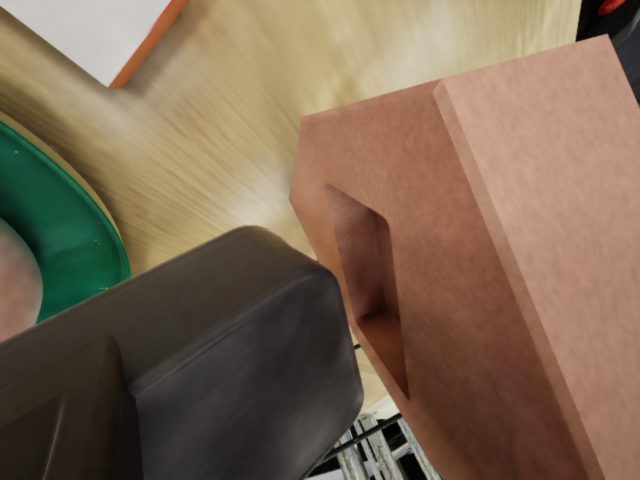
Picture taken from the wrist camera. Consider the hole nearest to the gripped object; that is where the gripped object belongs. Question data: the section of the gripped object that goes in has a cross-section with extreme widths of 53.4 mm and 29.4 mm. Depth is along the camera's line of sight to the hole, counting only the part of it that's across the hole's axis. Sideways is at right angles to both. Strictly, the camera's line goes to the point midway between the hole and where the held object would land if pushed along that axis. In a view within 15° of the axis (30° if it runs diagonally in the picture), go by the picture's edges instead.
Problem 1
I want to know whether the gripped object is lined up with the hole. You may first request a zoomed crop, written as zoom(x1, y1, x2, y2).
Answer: zoom(100, 50, 490, 440)
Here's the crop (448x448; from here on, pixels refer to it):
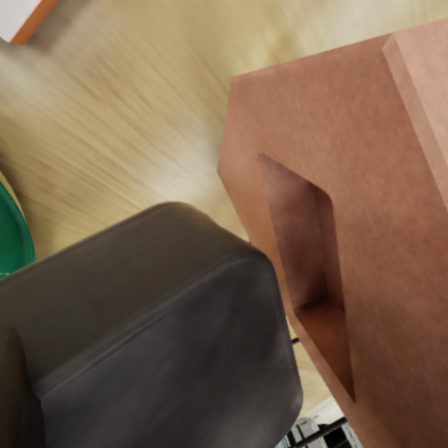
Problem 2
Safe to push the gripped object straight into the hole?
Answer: Not yet. Tilt the gripped object's rear end 13° up in the image and 15° away from the camera, pivoting on its leading end. Then guide it straight in.
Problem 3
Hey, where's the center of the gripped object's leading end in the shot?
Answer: (253, 302)
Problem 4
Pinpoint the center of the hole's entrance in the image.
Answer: (305, 277)
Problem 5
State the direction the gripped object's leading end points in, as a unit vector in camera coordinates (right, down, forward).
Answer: [0.77, -0.44, 0.46]
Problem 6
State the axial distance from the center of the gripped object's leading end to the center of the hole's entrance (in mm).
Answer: 14 mm
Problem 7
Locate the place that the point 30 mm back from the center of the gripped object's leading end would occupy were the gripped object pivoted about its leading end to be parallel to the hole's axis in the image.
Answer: (123, 359)
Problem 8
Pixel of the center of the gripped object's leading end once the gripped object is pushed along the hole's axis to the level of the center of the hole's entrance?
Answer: (306, 279)
